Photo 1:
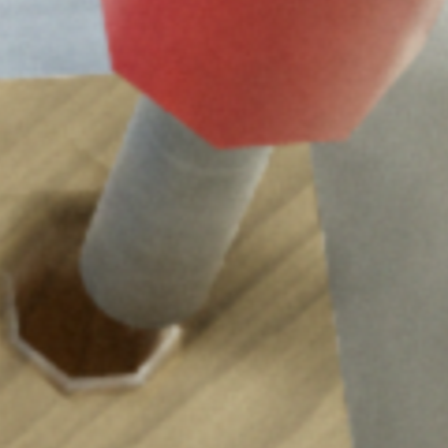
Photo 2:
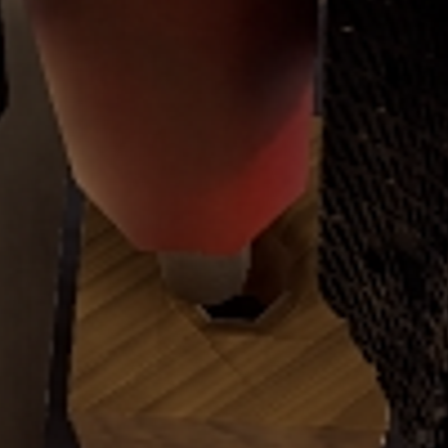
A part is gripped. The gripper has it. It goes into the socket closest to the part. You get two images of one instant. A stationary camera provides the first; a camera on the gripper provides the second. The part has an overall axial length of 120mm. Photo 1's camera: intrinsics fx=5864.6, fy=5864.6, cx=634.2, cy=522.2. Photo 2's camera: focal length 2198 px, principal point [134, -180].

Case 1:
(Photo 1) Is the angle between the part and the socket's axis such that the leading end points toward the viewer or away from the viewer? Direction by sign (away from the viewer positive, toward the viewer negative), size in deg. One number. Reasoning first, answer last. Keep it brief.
Leading end at [145, 270]
30 mm back along its center line: [225, 77]
If it were straight, that would be at [218, 83]
The difference has a component of 8.4 px away from the viewer
At about 15.53 px/mm, that's 8.4 / 15.53 = 0.5 mm
Its top leans asin(0.5 / 30) = 1° that way, so its leading end points toward the viewer
Answer: -1
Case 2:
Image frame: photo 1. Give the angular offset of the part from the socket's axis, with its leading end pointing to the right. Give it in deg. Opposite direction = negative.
0
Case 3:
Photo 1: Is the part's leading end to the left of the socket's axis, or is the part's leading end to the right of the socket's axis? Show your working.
Leading end at [145, 270], socket at [97, 291]
Gap along the axis ≈ 1.6 mm
Pushed straight in, it lands at [141, 279]
Its miss has a component of 36.7 px to the right
Scale that way ≈ 15.86 px/mm
Offset = 36.7 / 15.86 = 2.3 mm
Answer: Right
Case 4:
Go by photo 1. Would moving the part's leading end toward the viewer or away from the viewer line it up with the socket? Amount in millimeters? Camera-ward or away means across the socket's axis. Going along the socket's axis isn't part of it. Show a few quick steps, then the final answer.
Photo 1: leading end at [145, 270], socket at [97, 291]
Photo 2: leading end at [204, 263], socket at [235, 262]
Let g be the gap along the axis, d the offset away from photo 1's camera, and s the offset to the right in photo 1
s ≈ 2.3 mm
In photo 1 it looks 2.3 mm out along the axis: 0.38 g + 0.92 d - 0.01 s = 2.3
In photo 2 it looks -0.1 mm out along the axis: 0.24 g - 0.85 d + 0.46 s = -0.1
Solving: g = 1.7 mm, d = 1.8 mm
Answer: 1.8 mm toward
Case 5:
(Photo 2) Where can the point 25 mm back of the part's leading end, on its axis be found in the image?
[197, 193]
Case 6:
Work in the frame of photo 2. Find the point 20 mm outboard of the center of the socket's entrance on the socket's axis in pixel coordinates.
[236, 205]
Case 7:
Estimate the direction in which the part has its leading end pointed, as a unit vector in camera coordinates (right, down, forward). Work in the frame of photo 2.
[0.05, 0.42, 0.91]
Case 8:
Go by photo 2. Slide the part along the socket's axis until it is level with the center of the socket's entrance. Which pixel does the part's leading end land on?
[204, 267]
